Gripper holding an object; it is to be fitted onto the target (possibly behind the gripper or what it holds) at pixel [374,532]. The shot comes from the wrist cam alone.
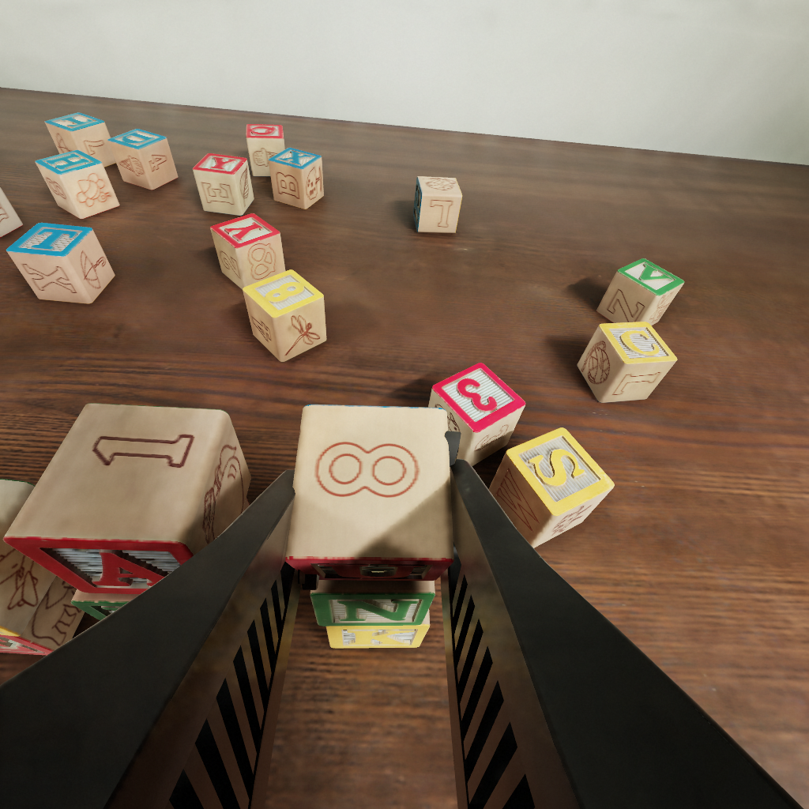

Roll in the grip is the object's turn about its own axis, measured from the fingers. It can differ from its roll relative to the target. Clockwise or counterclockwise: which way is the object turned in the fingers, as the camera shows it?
clockwise
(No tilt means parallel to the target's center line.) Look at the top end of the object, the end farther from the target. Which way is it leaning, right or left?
Left
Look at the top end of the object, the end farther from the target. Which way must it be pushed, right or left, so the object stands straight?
Right
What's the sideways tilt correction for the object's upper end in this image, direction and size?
Right, 2°
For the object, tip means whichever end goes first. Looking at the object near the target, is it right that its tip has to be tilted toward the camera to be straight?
Yes
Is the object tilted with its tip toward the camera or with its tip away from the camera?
It's tilted 12° with its tip away from the camera.
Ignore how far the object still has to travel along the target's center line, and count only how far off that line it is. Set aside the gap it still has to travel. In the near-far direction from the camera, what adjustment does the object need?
Move it nearer the camera.
